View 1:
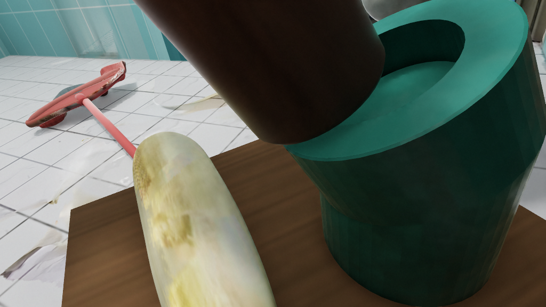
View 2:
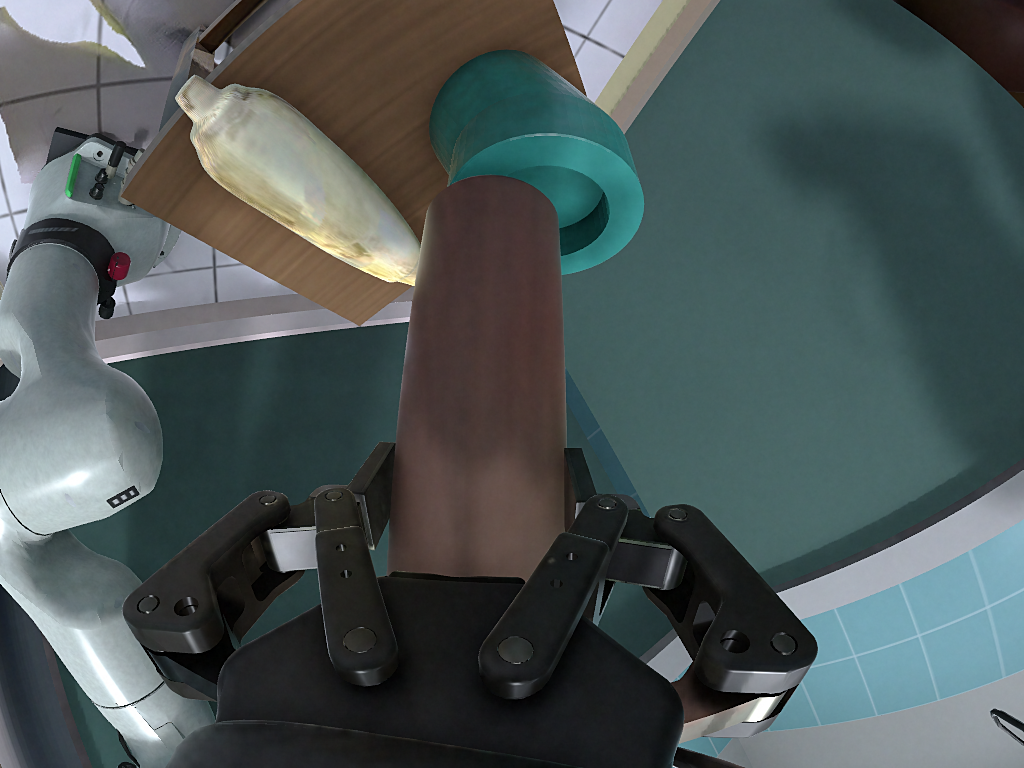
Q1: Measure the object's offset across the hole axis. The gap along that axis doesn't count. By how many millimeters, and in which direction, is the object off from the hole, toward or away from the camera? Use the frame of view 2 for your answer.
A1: 2.6 mm toward the camera

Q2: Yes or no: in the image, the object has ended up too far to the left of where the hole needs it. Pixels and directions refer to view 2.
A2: Yes

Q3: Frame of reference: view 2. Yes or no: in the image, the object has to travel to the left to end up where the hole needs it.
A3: No

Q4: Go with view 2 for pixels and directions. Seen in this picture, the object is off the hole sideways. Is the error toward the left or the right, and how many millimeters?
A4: Toward the left, 25.8 mm

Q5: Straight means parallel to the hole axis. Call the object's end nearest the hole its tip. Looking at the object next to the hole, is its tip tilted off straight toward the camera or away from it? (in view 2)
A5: Its tip is tilted off toward the camera.

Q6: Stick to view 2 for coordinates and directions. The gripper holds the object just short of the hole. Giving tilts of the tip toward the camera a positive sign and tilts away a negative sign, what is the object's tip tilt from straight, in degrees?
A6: +3°
